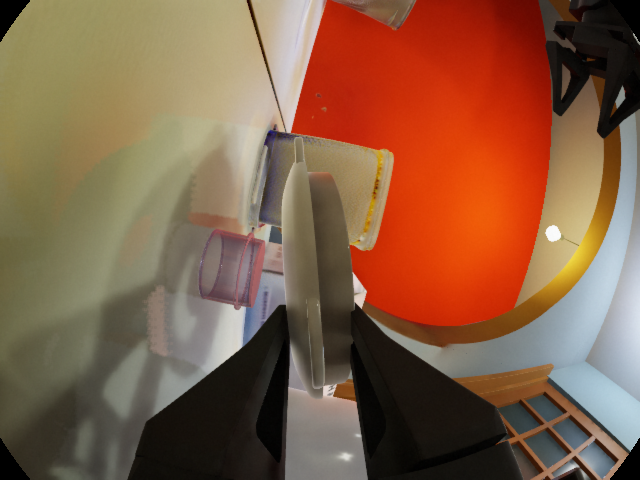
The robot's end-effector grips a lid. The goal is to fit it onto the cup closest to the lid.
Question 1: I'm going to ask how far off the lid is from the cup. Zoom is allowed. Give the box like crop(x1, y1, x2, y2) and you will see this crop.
crop(150, 140, 420, 410)
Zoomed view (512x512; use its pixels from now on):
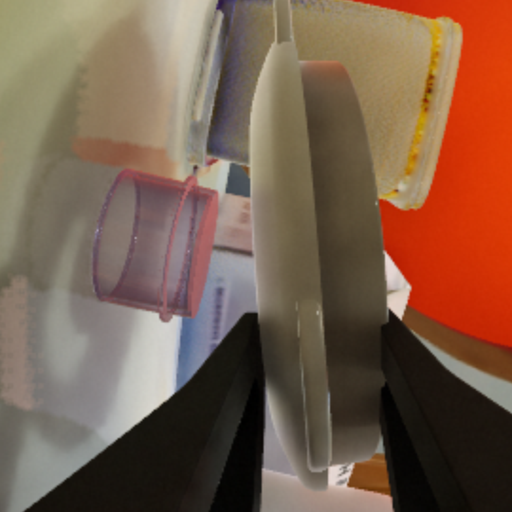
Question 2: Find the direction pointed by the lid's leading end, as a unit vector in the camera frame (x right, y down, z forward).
[-0.99, 0.06, -0.09]
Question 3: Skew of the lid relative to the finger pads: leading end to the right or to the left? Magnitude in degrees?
Left, 85°
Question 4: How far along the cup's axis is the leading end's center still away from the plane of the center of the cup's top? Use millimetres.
18 mm
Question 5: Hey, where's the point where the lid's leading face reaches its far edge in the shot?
(267, 266)
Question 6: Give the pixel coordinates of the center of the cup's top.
(205, 254)
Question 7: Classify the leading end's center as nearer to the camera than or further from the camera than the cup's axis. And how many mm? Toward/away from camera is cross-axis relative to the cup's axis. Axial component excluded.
Can't tell exactly from this view: probably between 3 mm nearer and 22 mm further. I'd look again from closer, or from another side.
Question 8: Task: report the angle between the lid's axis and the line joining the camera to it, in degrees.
88°
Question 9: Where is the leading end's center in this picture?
(262, 267)
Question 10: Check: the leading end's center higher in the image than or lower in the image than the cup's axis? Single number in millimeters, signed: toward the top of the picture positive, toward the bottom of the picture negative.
0
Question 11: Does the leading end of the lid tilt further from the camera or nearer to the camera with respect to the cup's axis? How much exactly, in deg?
Further, 3°
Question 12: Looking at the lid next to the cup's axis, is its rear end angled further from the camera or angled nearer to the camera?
Nearer
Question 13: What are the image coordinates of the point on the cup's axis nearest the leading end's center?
(263, 265)
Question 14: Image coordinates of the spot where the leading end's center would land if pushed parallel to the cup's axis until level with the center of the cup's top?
(206, 256)
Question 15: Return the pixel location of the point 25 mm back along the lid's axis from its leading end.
(341, 261)
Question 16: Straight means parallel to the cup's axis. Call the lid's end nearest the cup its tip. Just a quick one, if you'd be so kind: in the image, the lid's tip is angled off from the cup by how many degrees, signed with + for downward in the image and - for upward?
+14°
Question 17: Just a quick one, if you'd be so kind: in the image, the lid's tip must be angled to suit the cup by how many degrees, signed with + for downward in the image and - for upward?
-14°
